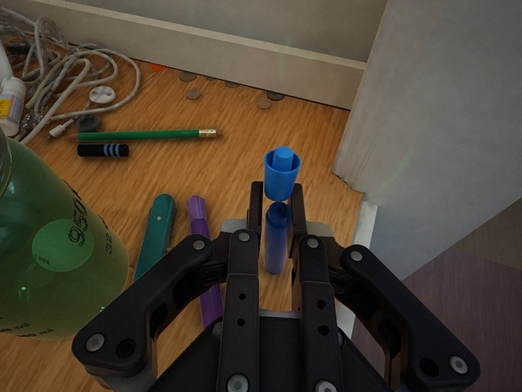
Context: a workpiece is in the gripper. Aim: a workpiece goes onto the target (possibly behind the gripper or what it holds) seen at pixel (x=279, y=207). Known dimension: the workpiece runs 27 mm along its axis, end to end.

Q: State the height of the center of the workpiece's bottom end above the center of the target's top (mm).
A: 19 mm

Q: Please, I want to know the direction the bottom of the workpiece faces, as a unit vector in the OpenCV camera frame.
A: [-0.07, 0.67, 0.73]

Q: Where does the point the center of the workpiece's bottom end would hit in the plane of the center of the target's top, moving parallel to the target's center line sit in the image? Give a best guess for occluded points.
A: (276, 209)

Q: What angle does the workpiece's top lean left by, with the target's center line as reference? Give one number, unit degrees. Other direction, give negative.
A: -3

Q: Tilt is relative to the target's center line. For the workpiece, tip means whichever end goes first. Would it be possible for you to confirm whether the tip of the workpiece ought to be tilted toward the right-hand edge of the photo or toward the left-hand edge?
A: It ought to be tilted toward the right-hand edge.

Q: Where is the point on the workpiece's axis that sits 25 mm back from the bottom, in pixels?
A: (283, 155)

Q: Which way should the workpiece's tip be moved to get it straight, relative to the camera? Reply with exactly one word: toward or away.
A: away

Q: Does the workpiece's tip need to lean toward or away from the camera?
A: It needs to lean away from the camera.

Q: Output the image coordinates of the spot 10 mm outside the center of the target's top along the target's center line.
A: (280, 198)

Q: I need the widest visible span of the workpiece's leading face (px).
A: 27 px

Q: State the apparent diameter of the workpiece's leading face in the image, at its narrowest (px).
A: 20 px

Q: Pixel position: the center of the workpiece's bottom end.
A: (277, 192)

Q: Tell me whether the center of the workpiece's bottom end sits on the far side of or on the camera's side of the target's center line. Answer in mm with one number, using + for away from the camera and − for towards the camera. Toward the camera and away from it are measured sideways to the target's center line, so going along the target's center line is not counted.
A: -2

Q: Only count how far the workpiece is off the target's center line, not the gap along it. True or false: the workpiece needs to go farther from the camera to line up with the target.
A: True
